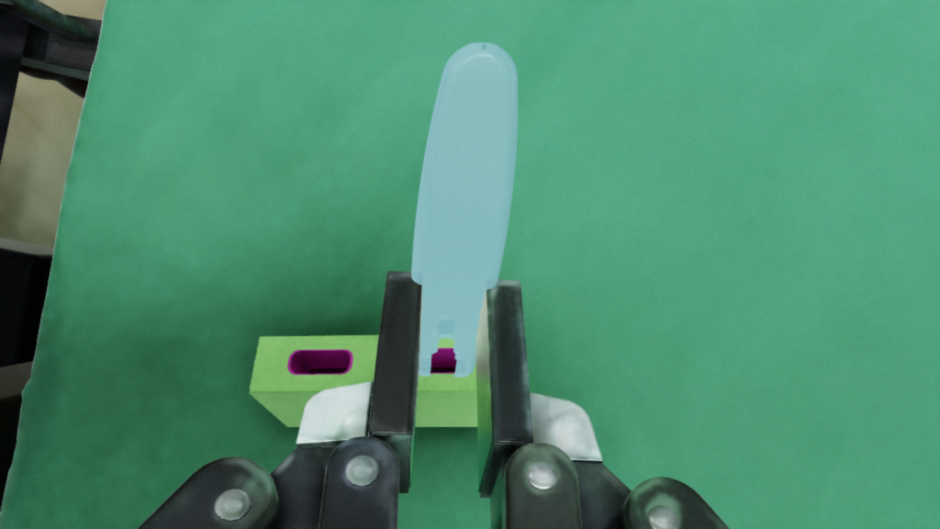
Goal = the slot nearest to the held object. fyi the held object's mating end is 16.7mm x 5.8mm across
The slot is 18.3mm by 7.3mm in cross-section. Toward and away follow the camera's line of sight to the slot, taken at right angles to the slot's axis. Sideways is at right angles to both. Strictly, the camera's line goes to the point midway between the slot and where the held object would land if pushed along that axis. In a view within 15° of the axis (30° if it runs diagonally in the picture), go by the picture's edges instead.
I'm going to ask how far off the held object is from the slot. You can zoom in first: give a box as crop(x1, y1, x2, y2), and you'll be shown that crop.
crop(280, 269, 540, 529)
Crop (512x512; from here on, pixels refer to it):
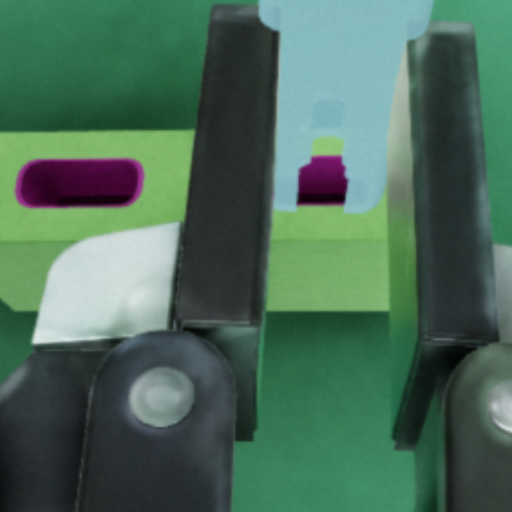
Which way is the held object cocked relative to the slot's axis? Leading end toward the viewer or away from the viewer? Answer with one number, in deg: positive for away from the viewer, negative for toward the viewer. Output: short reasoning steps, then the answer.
Leading end at (320, 191)
50 mm back along its center line: (342, 25)
If it were straight, that would be at (253, 13)
The difference has a component of 38.5 px toward the viewer
At about 8.51 px/mm, that's 38.5 / 8.51 = 4.5 mm
Its tail end leans asin(4.5 / 50) = 5° that way, so its leading end points away from the viewer
Answer: 5
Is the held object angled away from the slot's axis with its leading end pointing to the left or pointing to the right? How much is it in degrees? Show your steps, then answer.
Leading end at (320, 191)
50 mm back along its center line: (342, 25)
If it were straight, that would be at (253, 13)
The difference has a component of 78.5 px to the right
At about 9.81 px/mm, that's 78.5 / 9.81 = 8.0 mm
Its tail end leans asin(8.0 / 50) = 9° that way, so its leading end points to the left
Answer: left, 9 deg
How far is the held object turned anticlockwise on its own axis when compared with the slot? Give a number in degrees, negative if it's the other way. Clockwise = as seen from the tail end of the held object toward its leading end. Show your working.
Across its leading end, its midline runs from (260, 189) to (380, 193)
Matched to the slot, that would run from (260, 188) to (380, 195)
So it's rolled about 1° anticlockwise
Answer: 1
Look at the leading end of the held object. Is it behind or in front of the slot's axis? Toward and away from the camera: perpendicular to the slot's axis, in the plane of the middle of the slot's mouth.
in front
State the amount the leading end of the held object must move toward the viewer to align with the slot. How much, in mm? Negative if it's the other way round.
-9.9
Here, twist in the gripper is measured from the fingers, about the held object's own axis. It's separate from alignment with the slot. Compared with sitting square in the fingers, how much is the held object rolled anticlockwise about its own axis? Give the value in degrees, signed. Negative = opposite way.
1
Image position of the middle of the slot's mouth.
(319, 180)
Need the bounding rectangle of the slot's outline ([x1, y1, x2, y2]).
[258, 157, 380, 203]
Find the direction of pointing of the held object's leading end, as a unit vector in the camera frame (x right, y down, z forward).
[-0.08, 0.47, 0.88]
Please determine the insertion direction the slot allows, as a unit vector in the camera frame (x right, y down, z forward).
[0.10, 0.49, 0.87]
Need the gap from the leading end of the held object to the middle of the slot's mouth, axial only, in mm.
19.5 mm
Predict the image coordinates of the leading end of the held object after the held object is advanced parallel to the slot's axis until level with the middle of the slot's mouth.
(339, 240)
